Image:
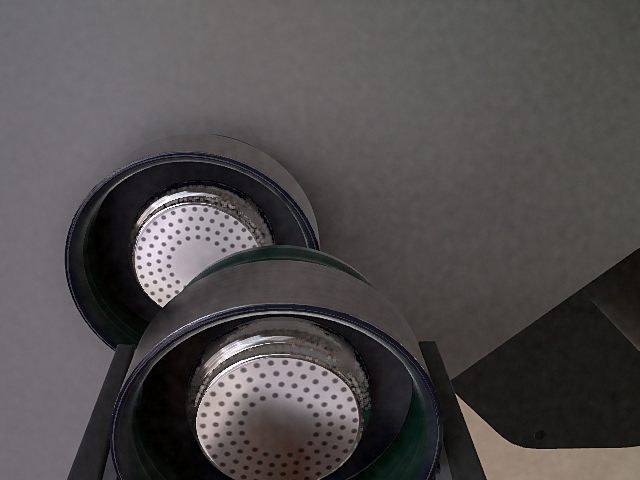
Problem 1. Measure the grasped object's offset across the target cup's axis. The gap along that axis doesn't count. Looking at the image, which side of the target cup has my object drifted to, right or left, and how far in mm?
Right, 25 mm

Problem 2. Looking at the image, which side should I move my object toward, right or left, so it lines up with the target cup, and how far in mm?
Left, 25 mm

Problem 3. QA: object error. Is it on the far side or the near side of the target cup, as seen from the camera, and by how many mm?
Far side, 12 mm

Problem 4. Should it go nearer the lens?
Yes
